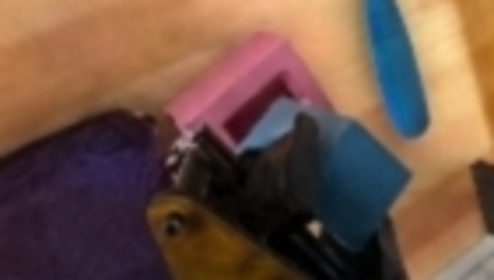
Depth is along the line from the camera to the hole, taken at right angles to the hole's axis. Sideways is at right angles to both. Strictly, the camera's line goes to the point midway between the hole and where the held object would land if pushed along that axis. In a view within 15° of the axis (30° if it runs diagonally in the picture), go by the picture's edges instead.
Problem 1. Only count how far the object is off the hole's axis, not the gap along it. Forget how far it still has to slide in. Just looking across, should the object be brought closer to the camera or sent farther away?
closer
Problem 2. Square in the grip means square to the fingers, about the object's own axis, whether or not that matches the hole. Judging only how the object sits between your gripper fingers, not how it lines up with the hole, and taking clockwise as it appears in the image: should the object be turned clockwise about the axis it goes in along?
Yes
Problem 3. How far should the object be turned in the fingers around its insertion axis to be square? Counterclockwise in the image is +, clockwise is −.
-6°
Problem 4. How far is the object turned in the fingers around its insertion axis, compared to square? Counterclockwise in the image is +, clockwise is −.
6°
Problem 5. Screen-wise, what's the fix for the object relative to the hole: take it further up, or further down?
Take it further up on the screen.
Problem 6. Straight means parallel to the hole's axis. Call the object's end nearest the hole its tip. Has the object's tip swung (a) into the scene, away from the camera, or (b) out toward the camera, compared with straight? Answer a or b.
a
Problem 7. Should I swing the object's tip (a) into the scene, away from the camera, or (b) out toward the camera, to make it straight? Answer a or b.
b
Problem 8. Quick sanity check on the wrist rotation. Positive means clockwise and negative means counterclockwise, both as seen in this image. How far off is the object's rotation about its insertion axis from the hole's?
-10°
